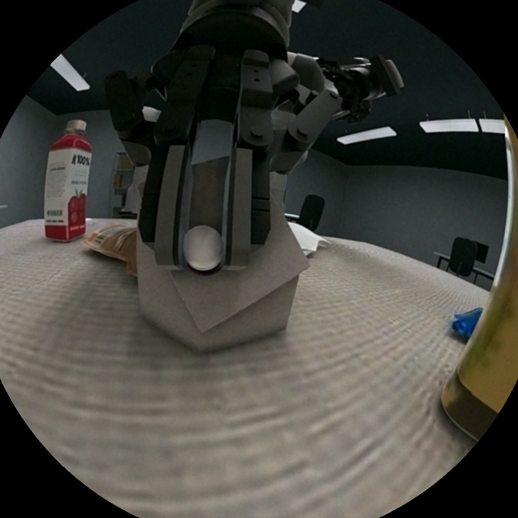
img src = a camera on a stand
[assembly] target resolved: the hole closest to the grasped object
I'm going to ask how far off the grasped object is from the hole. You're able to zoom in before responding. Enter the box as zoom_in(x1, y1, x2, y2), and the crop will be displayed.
zoom_in(150, 210, 250, 310)
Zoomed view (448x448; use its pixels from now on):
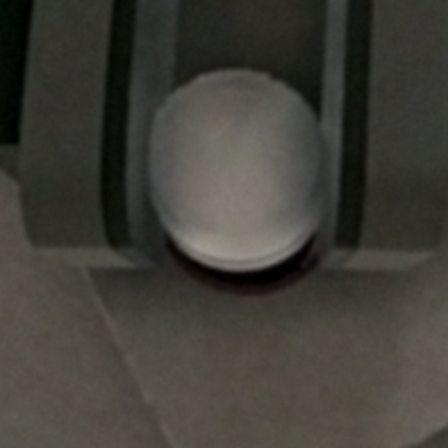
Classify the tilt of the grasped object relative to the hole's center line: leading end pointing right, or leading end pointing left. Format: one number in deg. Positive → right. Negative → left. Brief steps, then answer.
Leading end at (239, 184)
10 mm back along its center line: (235, 151)
If it were straight, that would be at (253, 149)
The difference has a component of 17.6 px left
At about 14.23 px/mm, that's 17.6 / 14.23 = 1.2 mm
Its back end leans asin(1.2 / 10) = 7° that way, so its leading end points right
Answer: 7
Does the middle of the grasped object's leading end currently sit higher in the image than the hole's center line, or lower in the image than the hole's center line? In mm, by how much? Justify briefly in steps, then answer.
Leading end at (239, 184), hole at (247, 204)
Gap along the axis ≈ 9.7 mm
Pushed straight in, it lands at (229, 210)
Its miss has a component of 6.7 px down in the image
Scale that way ≈ 10.71 px/mm
Offset = 6.7 / 10.71 = 0.6 mm
Answer: 0.6 mm lower
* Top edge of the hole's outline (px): (253, 125)
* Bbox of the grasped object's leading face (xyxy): [153, 102, 326, 269]
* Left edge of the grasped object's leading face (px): (153, 179)
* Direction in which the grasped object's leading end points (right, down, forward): [-0.24, 0.19, 0.95]
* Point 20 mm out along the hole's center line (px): (277, 142)
